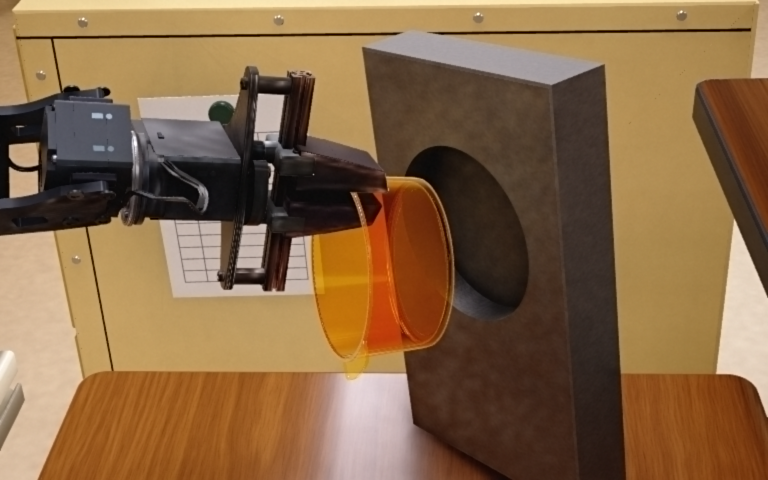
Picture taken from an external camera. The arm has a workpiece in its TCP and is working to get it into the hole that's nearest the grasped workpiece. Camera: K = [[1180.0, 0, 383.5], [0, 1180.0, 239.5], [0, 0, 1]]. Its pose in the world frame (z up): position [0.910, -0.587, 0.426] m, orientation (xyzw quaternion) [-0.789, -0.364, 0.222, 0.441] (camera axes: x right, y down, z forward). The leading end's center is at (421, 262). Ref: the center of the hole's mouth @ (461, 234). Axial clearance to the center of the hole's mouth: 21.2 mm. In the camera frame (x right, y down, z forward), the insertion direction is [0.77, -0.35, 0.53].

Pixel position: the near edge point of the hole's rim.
(514, 209)
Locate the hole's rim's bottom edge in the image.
(501, 319)
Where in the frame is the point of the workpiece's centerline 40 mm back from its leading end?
(338, 268)
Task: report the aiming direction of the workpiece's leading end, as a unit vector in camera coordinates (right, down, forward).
[0.94, -0.06, 0.35]
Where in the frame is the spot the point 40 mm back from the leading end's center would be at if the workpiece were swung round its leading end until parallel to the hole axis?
(352, 294)
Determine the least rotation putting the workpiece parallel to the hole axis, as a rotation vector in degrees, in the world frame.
[9, 0, 20]
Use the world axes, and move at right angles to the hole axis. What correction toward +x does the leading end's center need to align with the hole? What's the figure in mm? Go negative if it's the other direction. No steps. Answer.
+4.7
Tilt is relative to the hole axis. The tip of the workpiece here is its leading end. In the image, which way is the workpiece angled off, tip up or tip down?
Tip down
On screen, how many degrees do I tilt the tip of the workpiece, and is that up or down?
20°, up
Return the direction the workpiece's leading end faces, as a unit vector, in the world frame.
[0.34, 0.93, -0.16]
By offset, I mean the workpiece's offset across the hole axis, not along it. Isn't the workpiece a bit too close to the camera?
No
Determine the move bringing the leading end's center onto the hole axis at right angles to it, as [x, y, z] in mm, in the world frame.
[4.7, 0.0, 8.4]
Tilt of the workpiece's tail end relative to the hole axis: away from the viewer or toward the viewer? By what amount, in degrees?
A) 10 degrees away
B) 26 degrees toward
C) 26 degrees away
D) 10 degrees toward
A
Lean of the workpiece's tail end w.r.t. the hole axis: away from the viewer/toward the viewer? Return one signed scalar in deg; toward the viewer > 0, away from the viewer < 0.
-10
